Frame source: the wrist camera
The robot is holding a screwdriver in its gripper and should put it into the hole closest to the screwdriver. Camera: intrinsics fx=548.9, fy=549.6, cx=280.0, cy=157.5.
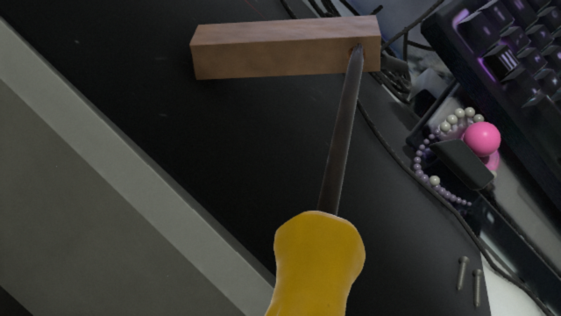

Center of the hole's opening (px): (356, 54)
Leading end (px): (359, 44)
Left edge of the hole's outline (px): (347, 56)
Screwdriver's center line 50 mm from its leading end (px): (346, 110)
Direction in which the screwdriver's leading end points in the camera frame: [0.20, -0.64, 0.74]
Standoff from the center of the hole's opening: 0.6 mm
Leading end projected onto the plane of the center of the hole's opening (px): (359, 43)
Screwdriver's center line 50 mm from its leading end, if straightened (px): (369, 100)
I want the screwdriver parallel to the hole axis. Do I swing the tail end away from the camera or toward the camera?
Toward
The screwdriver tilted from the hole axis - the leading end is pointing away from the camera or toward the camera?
Toward
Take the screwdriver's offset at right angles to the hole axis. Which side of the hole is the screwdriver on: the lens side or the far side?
the lens side
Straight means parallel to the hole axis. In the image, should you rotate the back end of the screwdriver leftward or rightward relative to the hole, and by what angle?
Rightward, 10.3°
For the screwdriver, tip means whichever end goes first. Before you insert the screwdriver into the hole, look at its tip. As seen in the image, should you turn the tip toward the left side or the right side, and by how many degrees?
The left side, 10.3 degrees
